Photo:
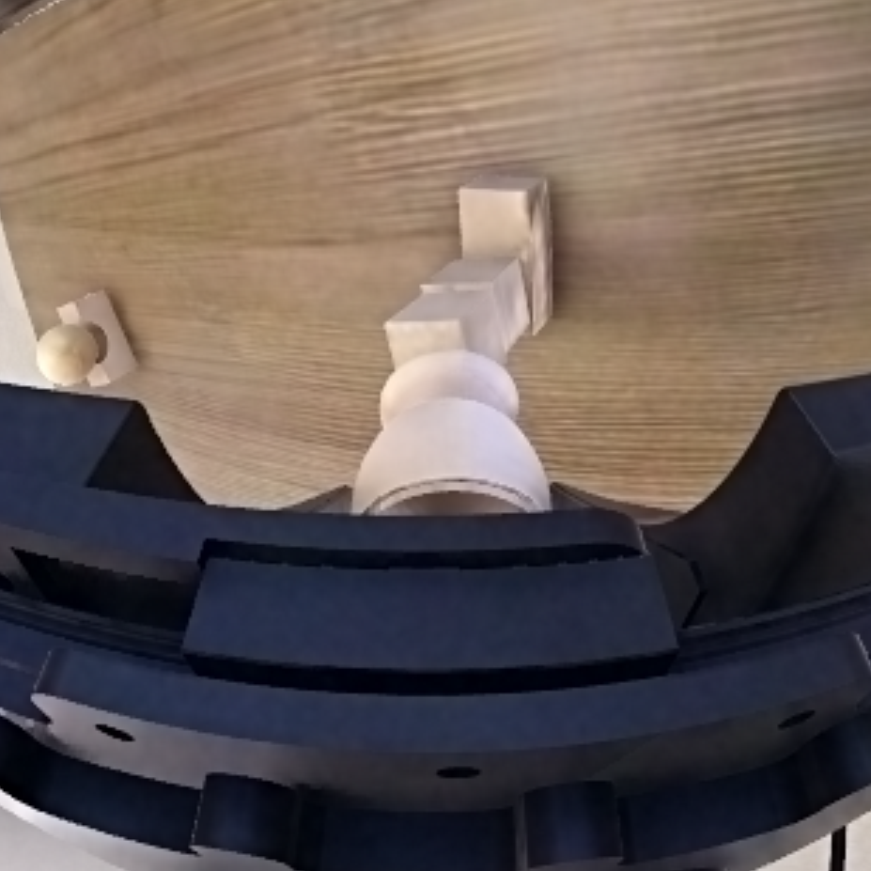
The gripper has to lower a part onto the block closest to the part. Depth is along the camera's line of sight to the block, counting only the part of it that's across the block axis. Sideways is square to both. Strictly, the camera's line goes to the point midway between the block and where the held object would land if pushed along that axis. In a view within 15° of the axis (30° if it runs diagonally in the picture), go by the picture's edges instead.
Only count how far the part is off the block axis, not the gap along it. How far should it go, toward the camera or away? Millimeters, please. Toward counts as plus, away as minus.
-9.8 mm

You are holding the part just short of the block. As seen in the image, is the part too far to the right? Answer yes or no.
Yes

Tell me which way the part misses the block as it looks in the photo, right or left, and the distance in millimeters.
Right, 14.1 millimeters

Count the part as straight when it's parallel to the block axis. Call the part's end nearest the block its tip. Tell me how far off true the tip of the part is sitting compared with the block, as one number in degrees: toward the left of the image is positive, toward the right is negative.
22°
